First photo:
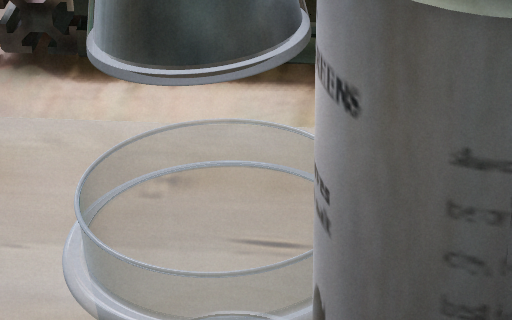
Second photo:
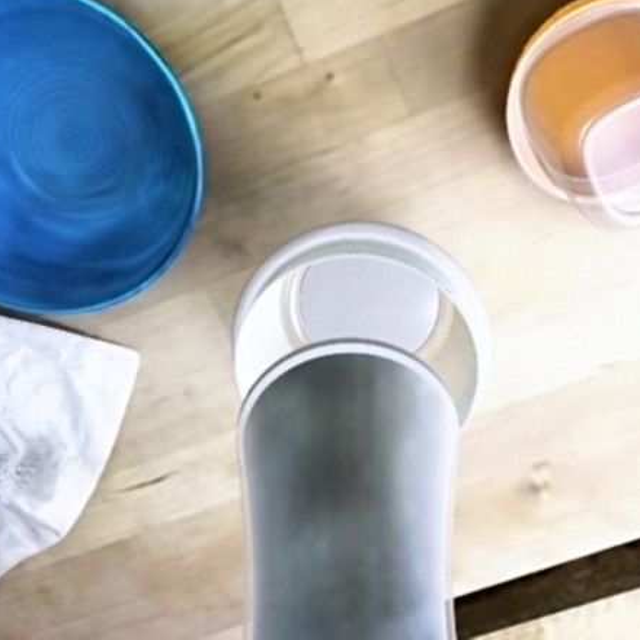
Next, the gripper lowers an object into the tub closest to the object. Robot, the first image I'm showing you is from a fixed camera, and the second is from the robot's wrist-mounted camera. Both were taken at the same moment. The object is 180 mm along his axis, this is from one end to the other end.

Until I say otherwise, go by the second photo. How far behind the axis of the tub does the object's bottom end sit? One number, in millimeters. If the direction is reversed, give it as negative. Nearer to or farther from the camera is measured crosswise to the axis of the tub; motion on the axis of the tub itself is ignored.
-4.9
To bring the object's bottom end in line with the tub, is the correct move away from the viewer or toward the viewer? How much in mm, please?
away, 4.9 mm
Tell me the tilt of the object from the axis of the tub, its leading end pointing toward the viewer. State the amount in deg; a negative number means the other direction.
2
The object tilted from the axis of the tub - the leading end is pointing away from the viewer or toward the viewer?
toward
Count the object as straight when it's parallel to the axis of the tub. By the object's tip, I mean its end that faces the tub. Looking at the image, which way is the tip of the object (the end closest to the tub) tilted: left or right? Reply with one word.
left
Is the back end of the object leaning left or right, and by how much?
Right, 5°
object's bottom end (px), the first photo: (199, 42)
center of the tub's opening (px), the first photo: (219, 190)
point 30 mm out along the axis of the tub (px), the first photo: (215, 101)
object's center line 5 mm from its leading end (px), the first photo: (197, 25)
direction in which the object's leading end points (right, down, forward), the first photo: [0.08, 0.90, 0.44]
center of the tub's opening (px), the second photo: (357, 372)
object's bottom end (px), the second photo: (349, 435)
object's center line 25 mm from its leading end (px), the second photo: (349, 490)
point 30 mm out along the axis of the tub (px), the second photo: (350, 415)
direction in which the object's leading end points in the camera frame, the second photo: [-0.10, -0.38, 0.92]
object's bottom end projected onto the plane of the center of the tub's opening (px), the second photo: (361, 360)
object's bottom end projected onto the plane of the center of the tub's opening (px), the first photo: (207, 196)
